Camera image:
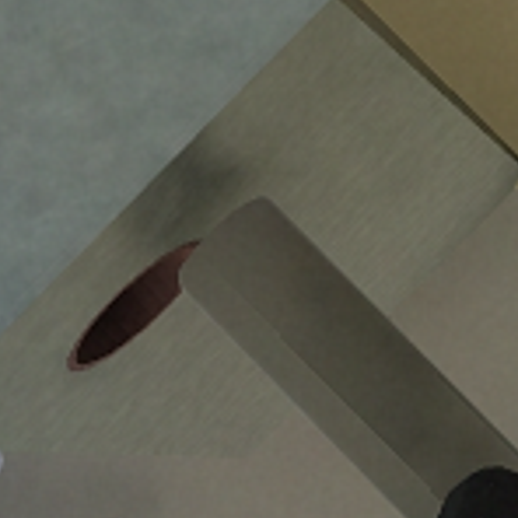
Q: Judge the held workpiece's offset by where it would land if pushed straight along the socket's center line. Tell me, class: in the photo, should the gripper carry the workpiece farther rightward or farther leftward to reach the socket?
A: It should carry it farther leftward.
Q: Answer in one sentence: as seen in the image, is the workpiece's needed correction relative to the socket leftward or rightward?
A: Its needed correction is leftward.
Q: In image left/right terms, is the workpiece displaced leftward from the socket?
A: No
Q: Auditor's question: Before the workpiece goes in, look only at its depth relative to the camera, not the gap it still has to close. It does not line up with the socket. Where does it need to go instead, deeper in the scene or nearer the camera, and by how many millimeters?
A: Deeper in the scene, 6 mm
